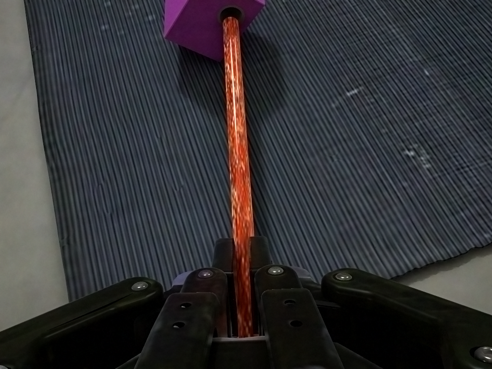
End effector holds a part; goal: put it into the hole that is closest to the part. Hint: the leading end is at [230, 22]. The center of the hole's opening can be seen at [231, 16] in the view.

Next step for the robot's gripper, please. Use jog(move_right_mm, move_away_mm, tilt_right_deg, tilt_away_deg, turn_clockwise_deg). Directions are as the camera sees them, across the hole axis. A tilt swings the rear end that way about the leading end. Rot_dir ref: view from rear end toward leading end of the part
jog(0.6, -2.4, 1, 1, 0)
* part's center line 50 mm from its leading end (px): [234, 90]
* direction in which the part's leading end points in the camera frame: [-0.06, -0.85, 0.53]
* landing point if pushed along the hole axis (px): [230, 20]
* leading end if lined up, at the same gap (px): [231, 19]
